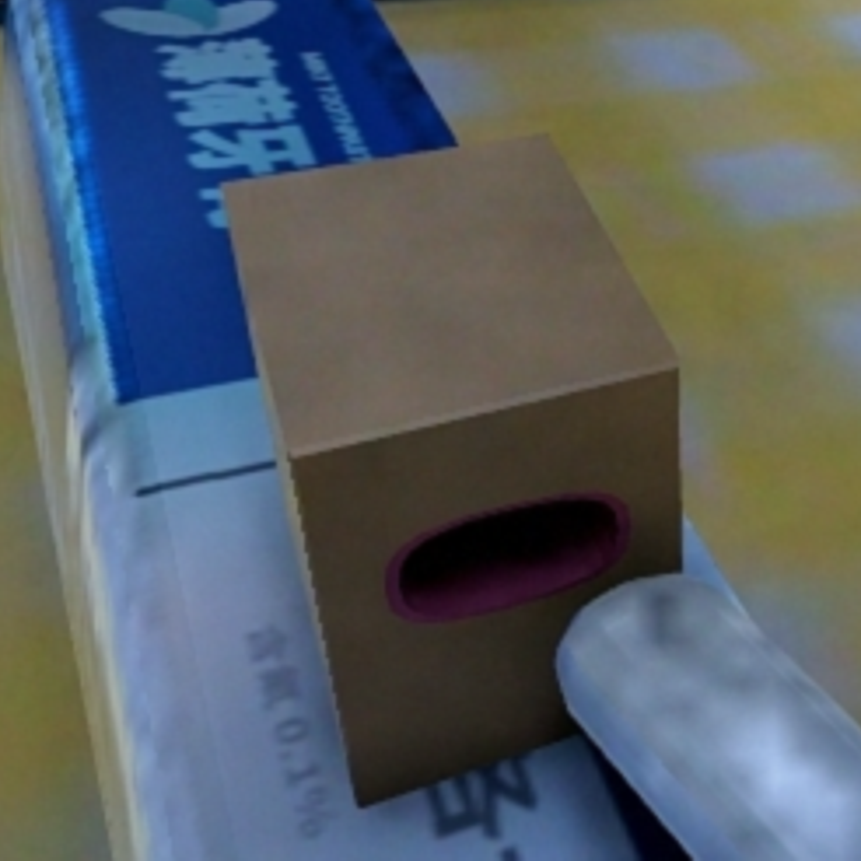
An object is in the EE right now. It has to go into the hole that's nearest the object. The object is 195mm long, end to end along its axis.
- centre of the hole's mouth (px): (512, 556)
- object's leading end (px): (606, 600)
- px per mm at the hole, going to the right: 14.4
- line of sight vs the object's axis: 57°
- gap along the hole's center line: 1.9 mm
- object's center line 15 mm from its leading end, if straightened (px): (669, 743)
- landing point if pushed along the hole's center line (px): (598, 583)
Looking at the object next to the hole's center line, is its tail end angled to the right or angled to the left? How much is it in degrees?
13° right
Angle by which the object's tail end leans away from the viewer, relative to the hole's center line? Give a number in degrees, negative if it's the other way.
7
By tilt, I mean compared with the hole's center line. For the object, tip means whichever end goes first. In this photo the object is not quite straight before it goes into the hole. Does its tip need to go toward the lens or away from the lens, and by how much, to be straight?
Away from the lens, 7°
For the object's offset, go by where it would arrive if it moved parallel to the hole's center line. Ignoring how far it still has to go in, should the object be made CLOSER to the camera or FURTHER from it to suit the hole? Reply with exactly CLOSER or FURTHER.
CLOSER
